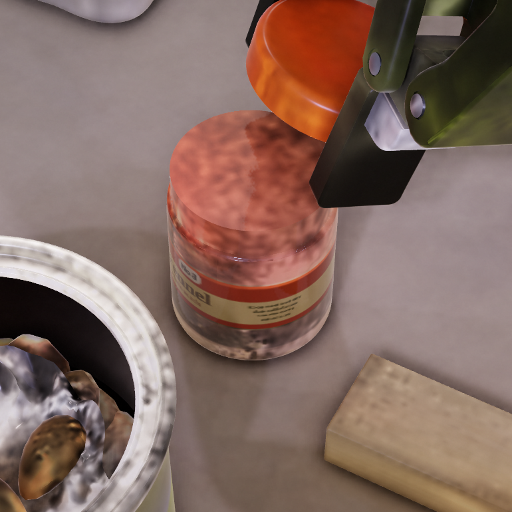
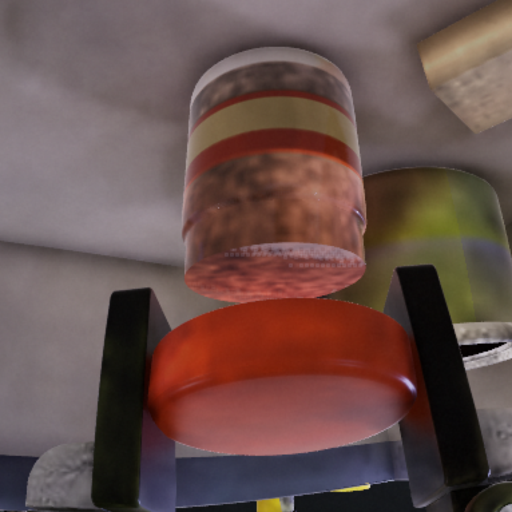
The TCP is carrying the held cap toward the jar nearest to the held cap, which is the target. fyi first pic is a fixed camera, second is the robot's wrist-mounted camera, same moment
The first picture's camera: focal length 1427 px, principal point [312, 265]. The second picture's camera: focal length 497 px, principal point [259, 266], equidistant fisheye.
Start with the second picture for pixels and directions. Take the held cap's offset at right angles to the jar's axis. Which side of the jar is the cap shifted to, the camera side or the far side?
The camera side, 19.9 mm.

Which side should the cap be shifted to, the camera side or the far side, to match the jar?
The far side, 19.9 mm.

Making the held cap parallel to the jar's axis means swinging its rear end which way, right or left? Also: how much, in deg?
left, 1 degree

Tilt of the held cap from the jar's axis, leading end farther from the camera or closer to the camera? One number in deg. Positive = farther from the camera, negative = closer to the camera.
16

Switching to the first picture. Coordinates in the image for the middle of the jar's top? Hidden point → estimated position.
[253, 168]

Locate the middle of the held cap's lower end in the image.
[335, 85]

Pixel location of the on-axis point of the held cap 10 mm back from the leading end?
[349, 52]

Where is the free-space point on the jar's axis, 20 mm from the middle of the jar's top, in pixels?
[253, 108]

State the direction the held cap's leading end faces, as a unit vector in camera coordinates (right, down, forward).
[-0.30, 0.66, 0.69]

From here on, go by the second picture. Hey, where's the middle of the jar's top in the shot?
[274, 278]

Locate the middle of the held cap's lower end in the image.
[281, 365]

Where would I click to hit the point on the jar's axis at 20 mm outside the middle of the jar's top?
[279, 369]

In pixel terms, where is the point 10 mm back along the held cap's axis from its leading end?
[284, 421]

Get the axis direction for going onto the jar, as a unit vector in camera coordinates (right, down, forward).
[-0.04, -0.94, 0.34]

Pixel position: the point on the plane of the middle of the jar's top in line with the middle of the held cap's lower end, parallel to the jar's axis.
[273, 243]

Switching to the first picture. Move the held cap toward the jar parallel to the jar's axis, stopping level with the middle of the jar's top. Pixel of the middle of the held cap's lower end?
[331, 151]

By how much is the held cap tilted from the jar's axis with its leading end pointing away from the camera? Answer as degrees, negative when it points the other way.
-5
